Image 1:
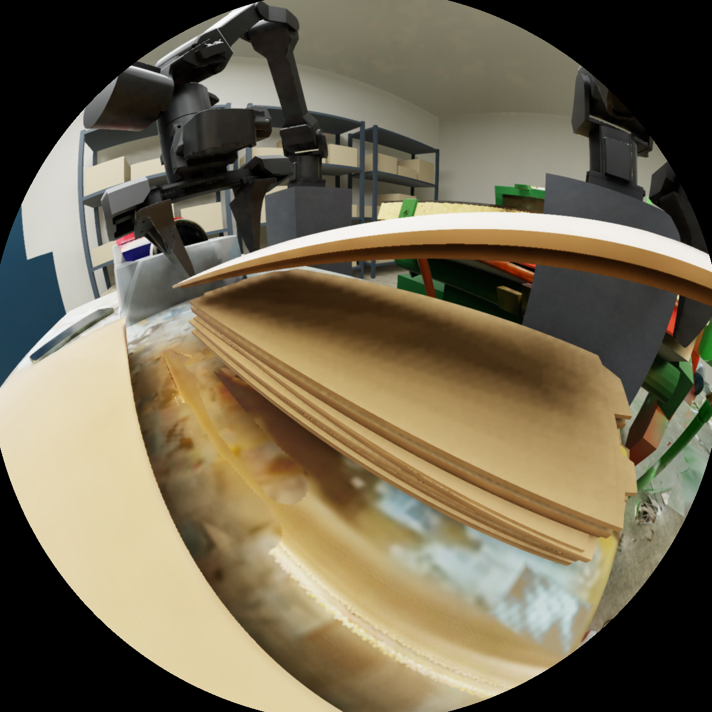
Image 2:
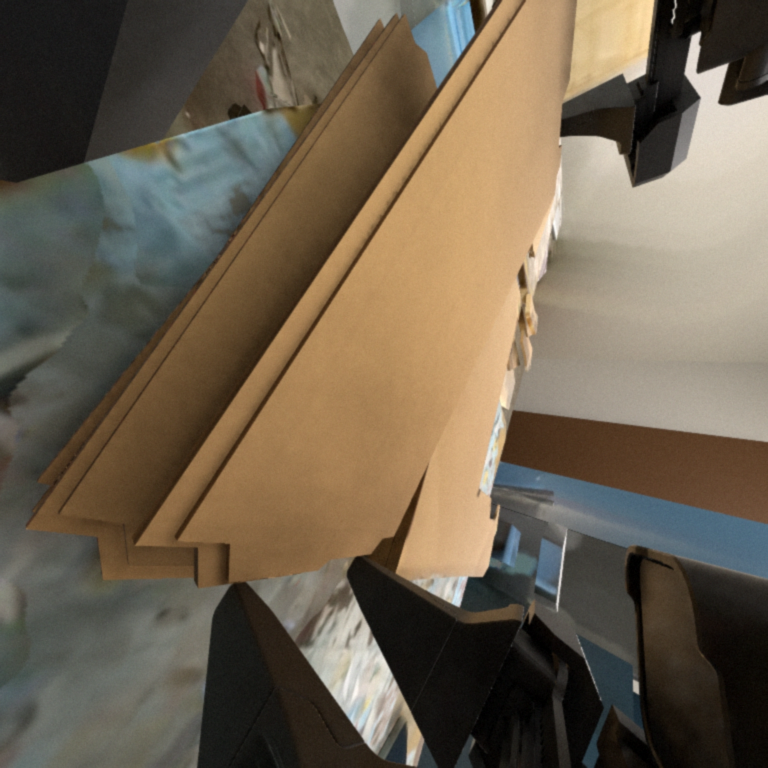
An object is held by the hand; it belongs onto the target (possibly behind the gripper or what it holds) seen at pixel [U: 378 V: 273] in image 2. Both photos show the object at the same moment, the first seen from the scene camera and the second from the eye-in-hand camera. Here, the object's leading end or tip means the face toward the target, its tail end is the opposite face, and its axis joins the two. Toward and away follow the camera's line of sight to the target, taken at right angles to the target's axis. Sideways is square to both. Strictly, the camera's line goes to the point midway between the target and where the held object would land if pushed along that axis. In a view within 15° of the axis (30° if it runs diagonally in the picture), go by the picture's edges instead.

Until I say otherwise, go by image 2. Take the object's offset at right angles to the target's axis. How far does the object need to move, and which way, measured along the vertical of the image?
2.6 mm toward the top

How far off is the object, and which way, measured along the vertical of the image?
2.6 mm toward the bottom

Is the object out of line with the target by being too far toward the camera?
No

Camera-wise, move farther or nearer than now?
Nearer

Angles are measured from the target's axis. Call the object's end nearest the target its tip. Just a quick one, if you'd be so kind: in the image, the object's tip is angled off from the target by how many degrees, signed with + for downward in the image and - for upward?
-11°

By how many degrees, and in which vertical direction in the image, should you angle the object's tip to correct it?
11° down

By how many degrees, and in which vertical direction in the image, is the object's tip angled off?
11° up
